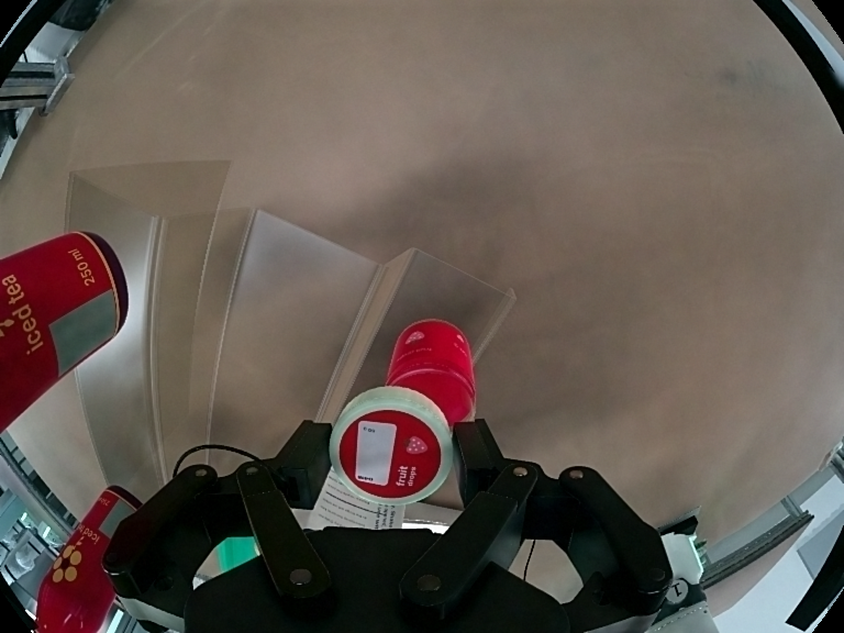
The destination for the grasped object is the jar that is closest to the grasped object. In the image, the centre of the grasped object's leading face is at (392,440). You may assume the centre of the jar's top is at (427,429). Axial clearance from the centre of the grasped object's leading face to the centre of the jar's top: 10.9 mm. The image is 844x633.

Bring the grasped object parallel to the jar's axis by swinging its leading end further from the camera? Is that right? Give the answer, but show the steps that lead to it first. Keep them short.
If it were straight, the grasped object would be seen about 45° from end-on
It's seen about 26° from end-on
Its tail end leans 45 - 26 = 19° nearer to the camera, so its leading end points further from the camera
Answer: no

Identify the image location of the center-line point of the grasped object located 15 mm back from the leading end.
(390,454)

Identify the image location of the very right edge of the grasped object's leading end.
(449,444)

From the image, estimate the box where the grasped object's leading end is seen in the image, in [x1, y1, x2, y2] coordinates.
[336, 385, 450, 487]

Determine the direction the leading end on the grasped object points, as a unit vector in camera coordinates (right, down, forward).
[-0.02, -0.09, 1.00]

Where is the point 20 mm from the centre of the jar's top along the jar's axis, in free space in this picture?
(426,457)

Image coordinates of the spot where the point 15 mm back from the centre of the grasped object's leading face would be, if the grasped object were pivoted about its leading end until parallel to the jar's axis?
(389,462)

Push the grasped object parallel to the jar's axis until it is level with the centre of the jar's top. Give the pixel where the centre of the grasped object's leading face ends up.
(395,425)
